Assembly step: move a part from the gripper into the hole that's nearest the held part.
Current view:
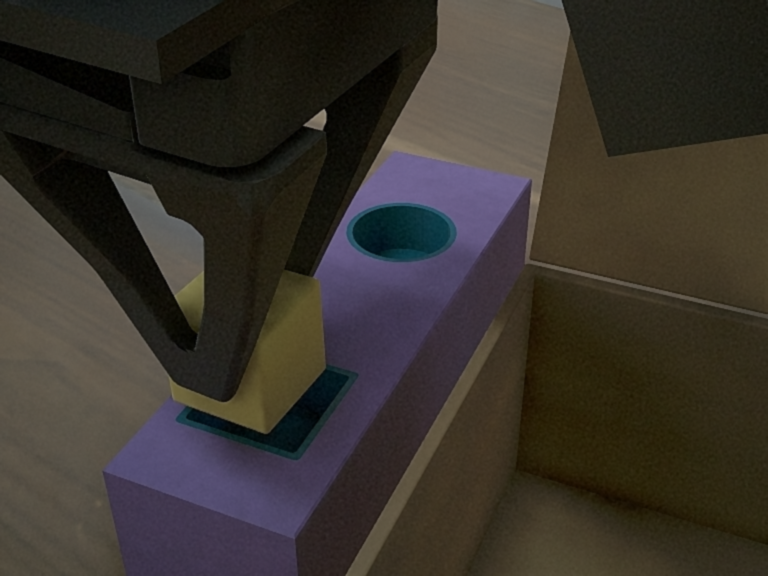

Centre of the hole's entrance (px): (269, 396)
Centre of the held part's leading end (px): (250, 384)
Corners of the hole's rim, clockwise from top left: (247, 346), (350, 376), (294, 454), (184, 418)
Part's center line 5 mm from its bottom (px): (248, 368)
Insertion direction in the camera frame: [0.00, 0.81, 0.58]
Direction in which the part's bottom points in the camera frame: [0.02, 0.82, 0.57]
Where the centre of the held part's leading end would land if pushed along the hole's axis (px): (252, 396)
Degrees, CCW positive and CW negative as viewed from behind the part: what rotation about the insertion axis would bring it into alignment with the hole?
4°
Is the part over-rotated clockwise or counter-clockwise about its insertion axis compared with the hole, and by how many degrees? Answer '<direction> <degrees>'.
clockwise 4
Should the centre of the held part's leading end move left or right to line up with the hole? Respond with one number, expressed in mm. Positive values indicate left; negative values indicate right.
-3.9
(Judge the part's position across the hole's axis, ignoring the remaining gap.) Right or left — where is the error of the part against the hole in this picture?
Left
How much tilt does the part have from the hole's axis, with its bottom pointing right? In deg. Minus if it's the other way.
1
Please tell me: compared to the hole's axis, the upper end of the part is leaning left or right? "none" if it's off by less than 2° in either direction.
none
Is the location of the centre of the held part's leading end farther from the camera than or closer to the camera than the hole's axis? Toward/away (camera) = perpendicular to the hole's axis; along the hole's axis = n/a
Farther
